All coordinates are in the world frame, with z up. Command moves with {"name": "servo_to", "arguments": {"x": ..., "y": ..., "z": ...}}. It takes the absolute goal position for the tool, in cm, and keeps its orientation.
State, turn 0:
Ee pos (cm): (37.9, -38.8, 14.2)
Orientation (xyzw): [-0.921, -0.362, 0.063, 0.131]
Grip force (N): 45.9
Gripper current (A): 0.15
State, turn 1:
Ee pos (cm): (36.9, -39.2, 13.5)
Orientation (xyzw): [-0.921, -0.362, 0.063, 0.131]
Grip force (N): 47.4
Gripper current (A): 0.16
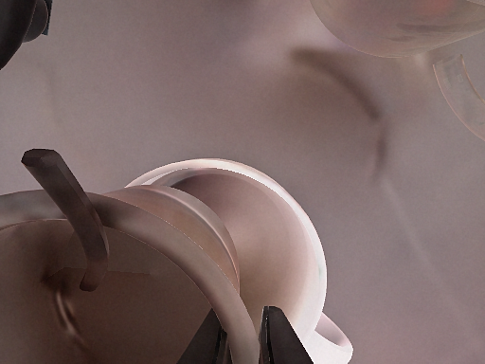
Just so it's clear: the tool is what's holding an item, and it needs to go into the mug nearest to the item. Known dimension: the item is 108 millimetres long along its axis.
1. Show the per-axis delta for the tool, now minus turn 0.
(-1.0, -0.4, -0.7)
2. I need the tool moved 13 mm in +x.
{"name": "servo_to", "arguments": {"x": 38.2, "y": -39.2, "z": 13.5}}
